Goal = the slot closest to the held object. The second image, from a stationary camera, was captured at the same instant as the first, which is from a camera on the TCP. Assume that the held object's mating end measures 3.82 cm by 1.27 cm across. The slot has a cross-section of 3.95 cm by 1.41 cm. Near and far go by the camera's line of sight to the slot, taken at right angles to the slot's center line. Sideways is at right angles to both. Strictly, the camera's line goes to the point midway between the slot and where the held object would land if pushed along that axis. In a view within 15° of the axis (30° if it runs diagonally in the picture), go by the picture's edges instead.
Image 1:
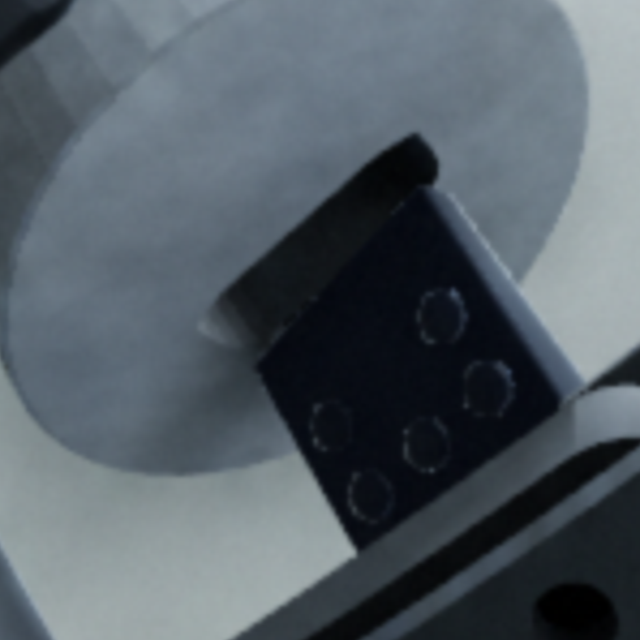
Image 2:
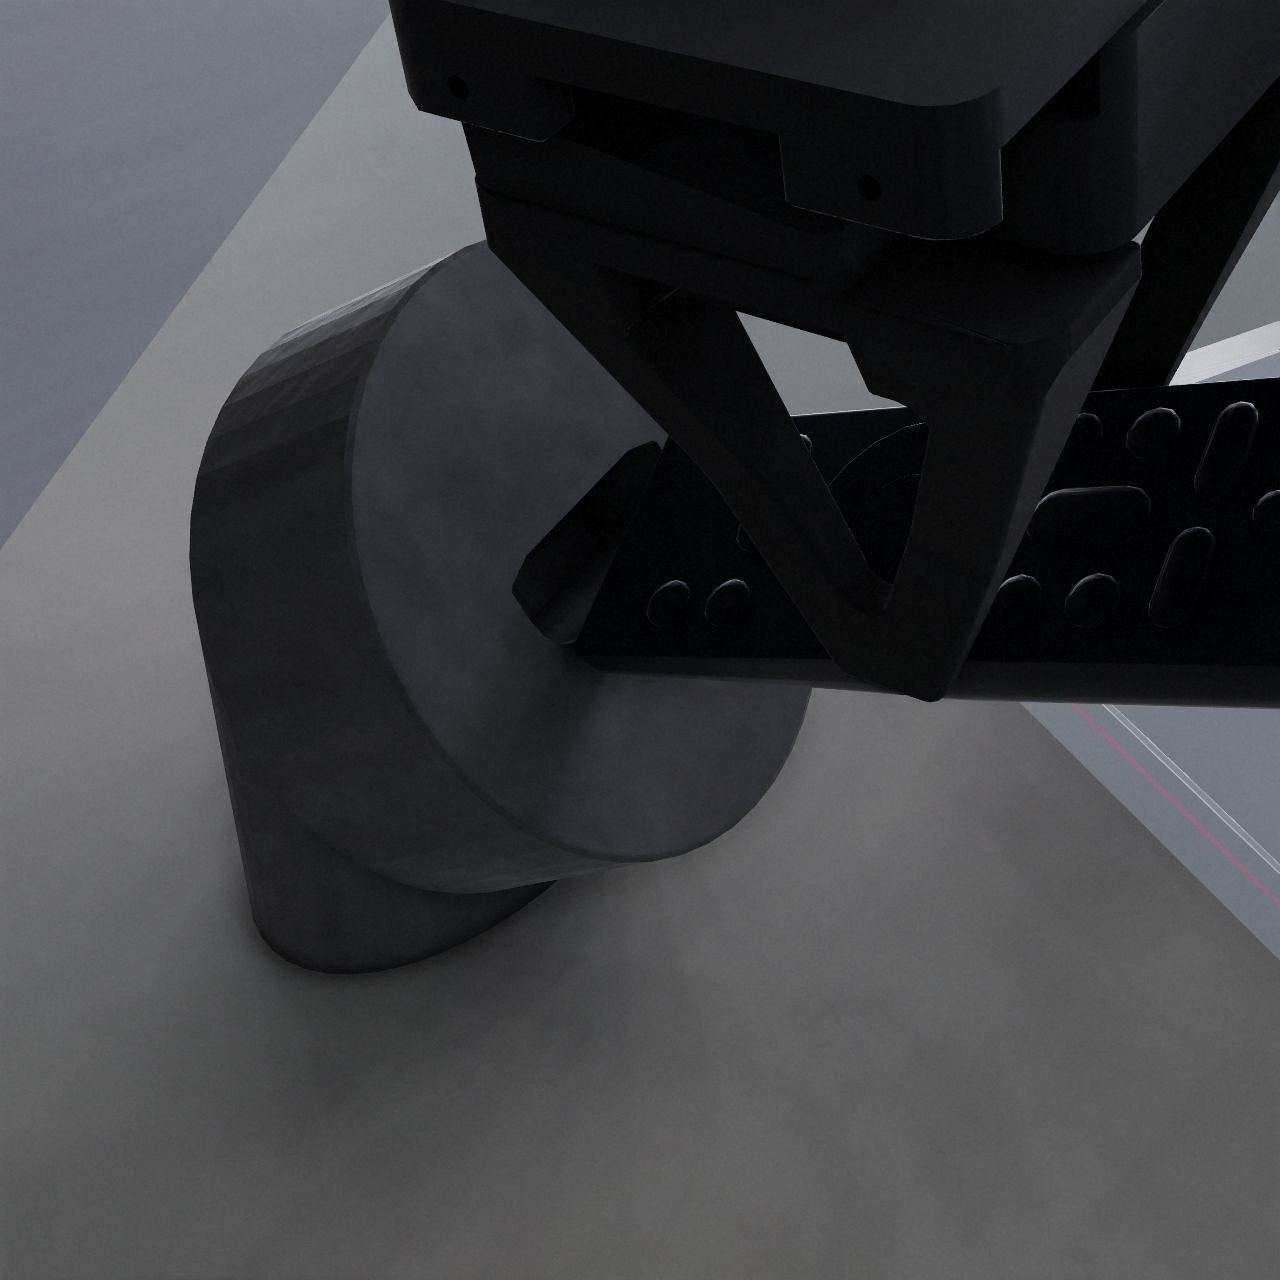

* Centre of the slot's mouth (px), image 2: [604, 542]
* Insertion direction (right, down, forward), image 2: [-0.69, 0.19, 0.70]
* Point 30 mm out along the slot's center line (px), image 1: [442, 398]
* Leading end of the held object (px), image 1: [351, 278]
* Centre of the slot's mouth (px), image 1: [323, 246]
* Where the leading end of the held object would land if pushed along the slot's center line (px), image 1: [333, 255]
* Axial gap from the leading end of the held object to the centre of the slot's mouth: 4.9 mm
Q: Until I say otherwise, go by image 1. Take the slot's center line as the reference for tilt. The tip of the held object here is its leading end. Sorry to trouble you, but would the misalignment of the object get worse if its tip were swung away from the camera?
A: No
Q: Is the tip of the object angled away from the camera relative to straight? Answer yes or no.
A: no
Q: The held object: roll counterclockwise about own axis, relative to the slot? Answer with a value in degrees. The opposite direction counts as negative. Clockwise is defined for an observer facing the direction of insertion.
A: 23
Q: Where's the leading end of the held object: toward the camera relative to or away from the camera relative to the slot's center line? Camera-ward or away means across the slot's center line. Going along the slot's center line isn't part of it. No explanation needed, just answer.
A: Away
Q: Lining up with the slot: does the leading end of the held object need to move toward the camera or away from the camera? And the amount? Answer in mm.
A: Toward, 3.1 mm
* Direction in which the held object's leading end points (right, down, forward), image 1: [-0.48, -0.73, 0.49]
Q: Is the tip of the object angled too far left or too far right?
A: Too far right
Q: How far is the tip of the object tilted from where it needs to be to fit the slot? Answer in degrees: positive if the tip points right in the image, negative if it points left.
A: +6°
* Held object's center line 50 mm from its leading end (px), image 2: [916, 547]
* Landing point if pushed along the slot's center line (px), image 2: [616, 559]
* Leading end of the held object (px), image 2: [640, 552]
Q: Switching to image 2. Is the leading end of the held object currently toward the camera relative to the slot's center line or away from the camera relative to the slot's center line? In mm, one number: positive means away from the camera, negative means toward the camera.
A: 1.2
